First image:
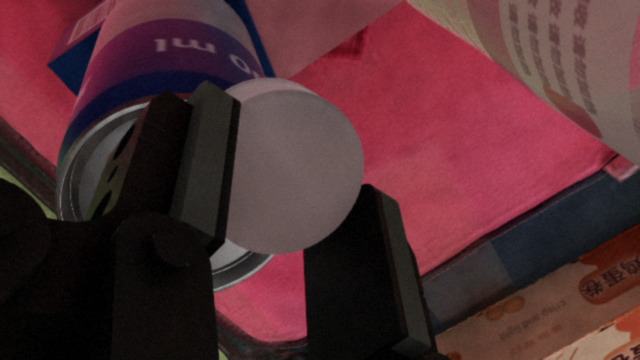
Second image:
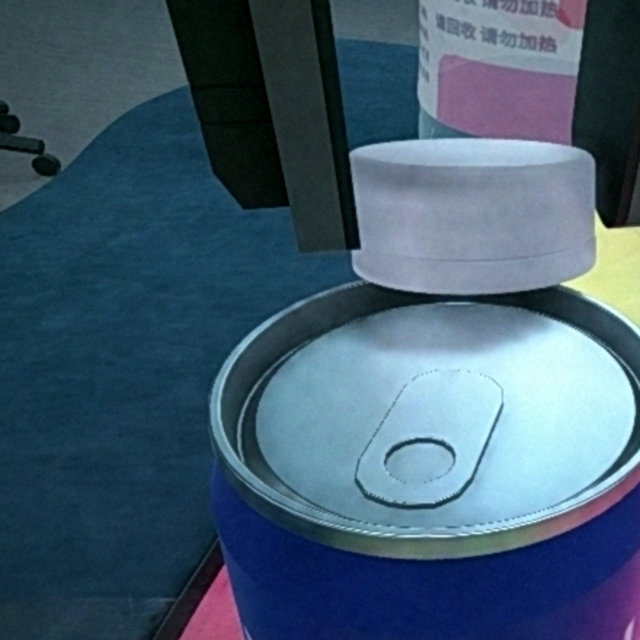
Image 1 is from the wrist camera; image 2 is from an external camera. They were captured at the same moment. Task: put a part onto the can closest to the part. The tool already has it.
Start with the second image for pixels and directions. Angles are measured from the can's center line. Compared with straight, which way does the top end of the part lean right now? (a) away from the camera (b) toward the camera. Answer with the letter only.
a
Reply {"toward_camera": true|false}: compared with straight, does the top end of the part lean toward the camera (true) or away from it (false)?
{"toward_camera": false}
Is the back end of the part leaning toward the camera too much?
No
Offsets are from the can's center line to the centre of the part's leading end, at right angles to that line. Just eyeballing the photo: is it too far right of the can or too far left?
It's too far right.
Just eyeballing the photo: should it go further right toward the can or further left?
It should go further left.
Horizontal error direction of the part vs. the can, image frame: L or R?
R
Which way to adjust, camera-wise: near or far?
Near.
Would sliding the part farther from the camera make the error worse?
Yes
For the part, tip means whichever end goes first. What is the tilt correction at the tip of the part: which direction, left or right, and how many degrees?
Left, 2°
